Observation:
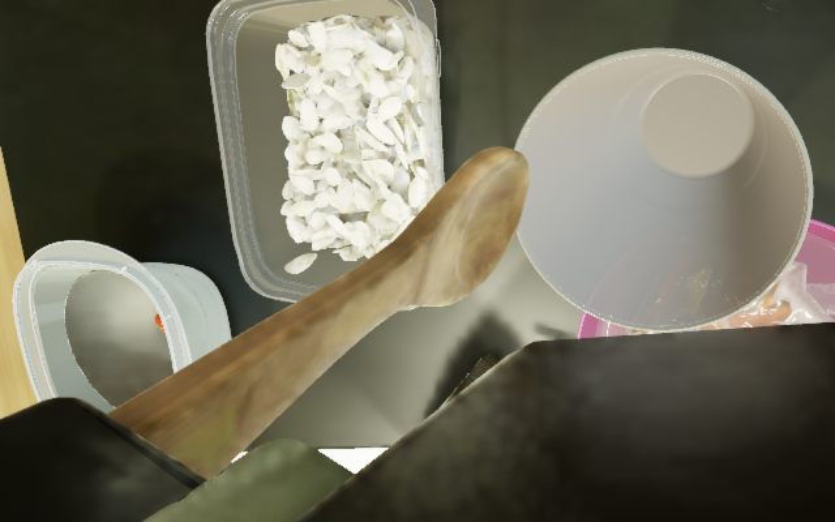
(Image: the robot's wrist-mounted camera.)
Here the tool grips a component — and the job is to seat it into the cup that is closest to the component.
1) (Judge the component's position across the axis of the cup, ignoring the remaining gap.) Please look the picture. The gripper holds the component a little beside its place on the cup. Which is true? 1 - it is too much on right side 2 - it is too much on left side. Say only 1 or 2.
2
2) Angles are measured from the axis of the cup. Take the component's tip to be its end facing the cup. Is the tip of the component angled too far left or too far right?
Too far left
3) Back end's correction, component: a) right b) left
b
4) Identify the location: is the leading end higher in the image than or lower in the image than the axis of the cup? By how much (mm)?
4.8 mm lower
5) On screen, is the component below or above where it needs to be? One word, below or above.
below
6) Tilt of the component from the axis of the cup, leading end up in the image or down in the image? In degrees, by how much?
3° down
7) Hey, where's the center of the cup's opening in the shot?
(648, 197)
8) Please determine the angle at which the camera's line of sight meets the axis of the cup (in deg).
15
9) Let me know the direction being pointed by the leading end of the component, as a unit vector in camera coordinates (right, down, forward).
[0.35, -0.26, 0.90]
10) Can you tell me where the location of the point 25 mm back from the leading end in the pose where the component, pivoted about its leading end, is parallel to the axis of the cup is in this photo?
(493, 221)
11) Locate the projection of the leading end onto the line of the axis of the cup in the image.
(644, 202)
